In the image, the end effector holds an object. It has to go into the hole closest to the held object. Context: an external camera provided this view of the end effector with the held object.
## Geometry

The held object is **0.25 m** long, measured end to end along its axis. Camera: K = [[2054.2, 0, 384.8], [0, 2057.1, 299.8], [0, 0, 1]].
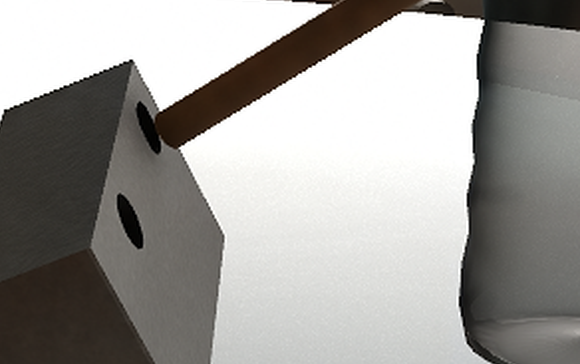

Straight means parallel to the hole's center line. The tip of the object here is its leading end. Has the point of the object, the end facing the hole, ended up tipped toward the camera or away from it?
Away from it
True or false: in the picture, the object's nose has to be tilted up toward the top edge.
True
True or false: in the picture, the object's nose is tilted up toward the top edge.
False
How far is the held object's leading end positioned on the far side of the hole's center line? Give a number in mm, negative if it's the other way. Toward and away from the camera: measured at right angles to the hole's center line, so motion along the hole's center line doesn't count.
-0.8
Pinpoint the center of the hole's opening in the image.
(148, 128)
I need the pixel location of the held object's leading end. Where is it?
(164, 132)
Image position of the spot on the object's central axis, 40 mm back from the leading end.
(347, 21)
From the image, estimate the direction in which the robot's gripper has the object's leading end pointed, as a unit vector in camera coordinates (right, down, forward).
[-0.81, 0.43, 0.40]
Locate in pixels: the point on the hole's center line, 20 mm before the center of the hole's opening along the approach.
(252, 87)
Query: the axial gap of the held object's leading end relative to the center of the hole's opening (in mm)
2.5 mm
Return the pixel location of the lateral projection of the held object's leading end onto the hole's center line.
(161, 123)
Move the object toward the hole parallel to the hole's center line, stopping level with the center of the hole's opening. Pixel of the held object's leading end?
(151, 137)
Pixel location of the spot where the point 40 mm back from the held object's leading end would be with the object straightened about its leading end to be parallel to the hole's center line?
(374, 50)
